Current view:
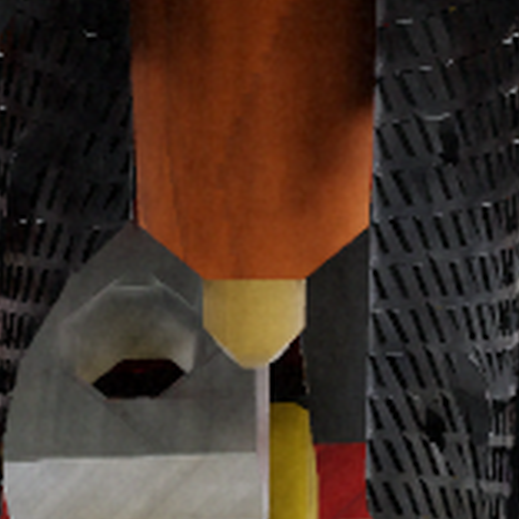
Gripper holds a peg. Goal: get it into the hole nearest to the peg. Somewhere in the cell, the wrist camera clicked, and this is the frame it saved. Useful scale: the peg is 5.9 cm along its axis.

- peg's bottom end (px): [253, 348]
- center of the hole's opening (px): [132, 342]
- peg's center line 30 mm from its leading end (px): [252, 28]
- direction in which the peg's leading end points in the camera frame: [0.06, 0.70, 0.71]
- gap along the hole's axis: 2.7 mm
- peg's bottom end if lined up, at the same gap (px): [127, 314]
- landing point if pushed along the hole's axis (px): [257, 376]

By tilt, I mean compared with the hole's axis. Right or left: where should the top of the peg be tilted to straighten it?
left

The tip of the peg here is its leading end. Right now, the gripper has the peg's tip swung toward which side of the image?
Left

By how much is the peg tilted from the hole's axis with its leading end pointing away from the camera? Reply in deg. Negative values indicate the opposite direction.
5

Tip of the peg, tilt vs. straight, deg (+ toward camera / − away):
-5°

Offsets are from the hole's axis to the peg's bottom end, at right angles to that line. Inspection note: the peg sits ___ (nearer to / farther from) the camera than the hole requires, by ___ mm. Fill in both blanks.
Nearer to, 4.2 mm

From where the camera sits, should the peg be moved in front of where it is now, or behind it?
behind
